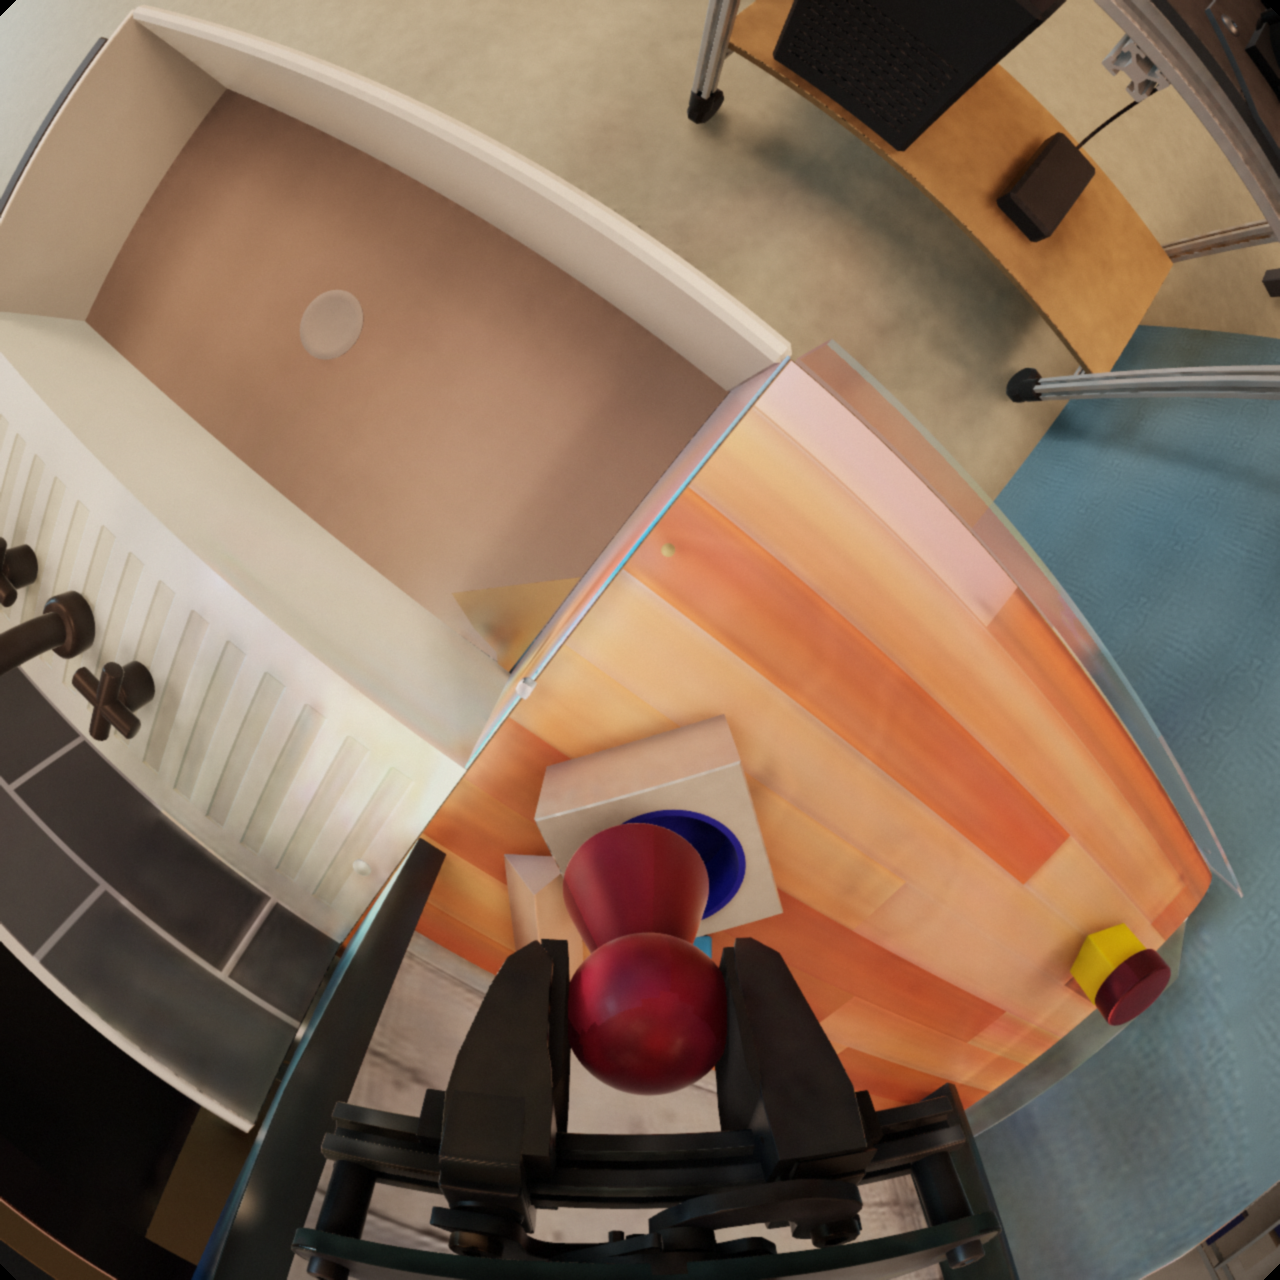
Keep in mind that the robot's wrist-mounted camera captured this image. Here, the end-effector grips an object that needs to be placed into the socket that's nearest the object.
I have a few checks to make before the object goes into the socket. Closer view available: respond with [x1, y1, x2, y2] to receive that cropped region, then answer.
[300, 580, 1000, 1280]
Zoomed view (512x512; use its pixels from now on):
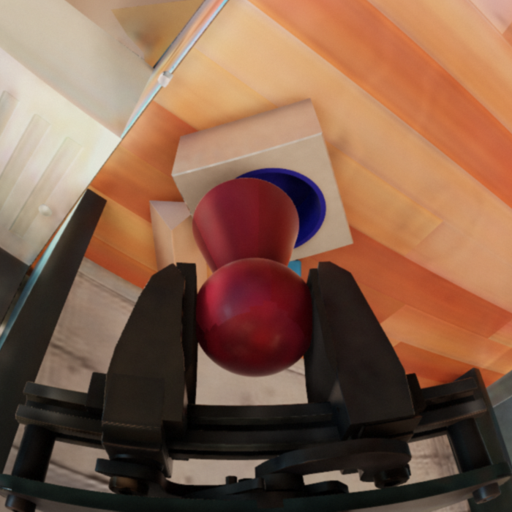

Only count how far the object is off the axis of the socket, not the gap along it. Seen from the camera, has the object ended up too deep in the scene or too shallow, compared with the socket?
Too shallow

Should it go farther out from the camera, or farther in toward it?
Farther out from the camera, 8 mm.

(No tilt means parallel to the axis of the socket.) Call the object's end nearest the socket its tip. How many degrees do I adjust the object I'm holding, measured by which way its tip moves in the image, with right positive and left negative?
2°

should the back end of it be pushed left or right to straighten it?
left

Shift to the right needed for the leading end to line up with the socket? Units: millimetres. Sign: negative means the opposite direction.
10

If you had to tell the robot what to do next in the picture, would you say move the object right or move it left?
I'd say move it right.

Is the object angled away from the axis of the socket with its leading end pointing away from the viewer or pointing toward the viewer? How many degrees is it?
14° away
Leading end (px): (245, 225)
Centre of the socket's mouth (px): (270, 214)
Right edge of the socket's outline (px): (320, 210)
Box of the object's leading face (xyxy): [192, 176, 298, 269]
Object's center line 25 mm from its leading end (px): (248, 259)
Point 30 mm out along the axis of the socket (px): (275, 265)
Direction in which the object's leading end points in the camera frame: [-0.04, -0.05, 1.00]
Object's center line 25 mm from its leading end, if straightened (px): (246, 273)
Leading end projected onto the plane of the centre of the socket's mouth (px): (245, 199)
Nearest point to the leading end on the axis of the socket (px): (272, 240)
